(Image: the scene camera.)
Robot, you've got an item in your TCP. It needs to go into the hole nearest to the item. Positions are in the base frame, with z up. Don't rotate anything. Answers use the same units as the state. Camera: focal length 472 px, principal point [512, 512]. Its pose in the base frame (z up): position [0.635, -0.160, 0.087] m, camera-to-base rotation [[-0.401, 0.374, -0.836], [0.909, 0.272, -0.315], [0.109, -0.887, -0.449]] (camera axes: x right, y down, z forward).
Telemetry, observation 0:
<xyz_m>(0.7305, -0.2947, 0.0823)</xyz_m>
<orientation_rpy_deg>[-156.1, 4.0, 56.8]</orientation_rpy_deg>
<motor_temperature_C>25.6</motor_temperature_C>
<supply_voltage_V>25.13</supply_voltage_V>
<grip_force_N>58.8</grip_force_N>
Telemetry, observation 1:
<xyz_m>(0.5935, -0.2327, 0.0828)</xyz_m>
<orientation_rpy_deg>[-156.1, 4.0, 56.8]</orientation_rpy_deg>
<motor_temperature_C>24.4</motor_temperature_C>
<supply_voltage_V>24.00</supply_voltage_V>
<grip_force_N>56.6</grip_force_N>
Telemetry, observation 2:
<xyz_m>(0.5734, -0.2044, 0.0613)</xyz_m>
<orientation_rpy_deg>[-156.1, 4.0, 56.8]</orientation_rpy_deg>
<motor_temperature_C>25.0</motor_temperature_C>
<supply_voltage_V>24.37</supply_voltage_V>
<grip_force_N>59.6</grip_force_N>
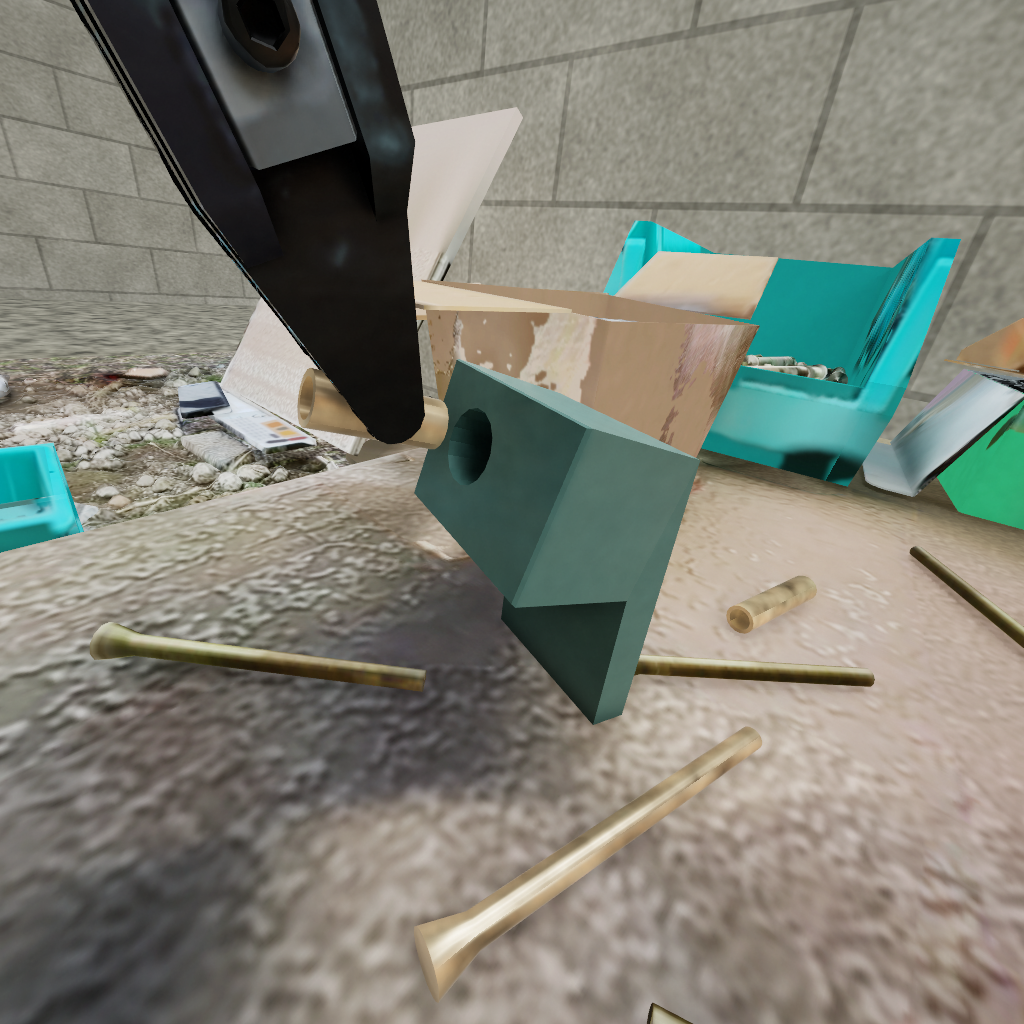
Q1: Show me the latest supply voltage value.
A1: 24.37 V
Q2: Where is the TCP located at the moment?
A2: (0.5734, -0.2044, 0.0613)
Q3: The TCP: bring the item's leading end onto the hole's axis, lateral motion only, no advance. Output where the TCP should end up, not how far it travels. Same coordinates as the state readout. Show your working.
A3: Now at (0.5734, -0.2044, 0.0613)
Move by (0.0008, -0.0001, -0.0024)
x: 0.5734 + 0.0008 = 0.5742
y: -0.2044 - 0.0001 = -0.2045
z: 0.0613 - 0.0024 = 0.0589
Final answer: (0.5742, -0.2045, 0.0589)
